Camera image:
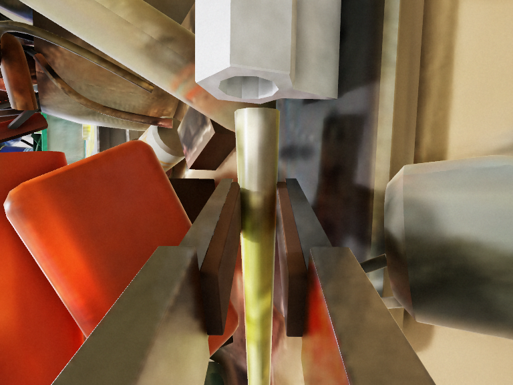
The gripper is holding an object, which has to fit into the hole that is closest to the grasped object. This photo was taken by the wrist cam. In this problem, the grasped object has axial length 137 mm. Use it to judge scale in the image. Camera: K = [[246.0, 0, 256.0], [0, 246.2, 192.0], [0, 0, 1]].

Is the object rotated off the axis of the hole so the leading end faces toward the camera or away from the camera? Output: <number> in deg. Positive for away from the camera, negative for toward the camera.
-6.4
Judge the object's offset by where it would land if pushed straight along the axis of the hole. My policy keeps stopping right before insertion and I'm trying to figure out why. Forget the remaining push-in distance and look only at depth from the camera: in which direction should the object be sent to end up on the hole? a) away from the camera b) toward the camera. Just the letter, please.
a
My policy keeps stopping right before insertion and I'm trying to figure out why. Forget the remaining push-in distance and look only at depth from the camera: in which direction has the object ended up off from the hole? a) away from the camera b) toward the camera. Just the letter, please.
b
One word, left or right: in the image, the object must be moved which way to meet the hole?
left
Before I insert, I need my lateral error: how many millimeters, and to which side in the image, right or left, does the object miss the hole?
3.0 mm, right
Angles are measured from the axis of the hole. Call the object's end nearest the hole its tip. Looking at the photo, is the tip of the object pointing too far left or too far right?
It's pointing too far left.
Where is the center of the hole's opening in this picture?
(248, 88)
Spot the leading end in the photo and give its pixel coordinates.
(257, 111)
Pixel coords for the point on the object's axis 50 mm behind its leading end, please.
(258, 260)
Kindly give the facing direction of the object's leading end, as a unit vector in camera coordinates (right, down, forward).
[-0.01, -0.99, -0.17]
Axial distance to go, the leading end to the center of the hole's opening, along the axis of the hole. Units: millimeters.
7.8 mm
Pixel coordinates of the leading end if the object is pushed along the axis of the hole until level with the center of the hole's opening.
(257, 86)
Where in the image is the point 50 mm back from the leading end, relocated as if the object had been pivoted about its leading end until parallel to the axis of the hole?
(254, 266)
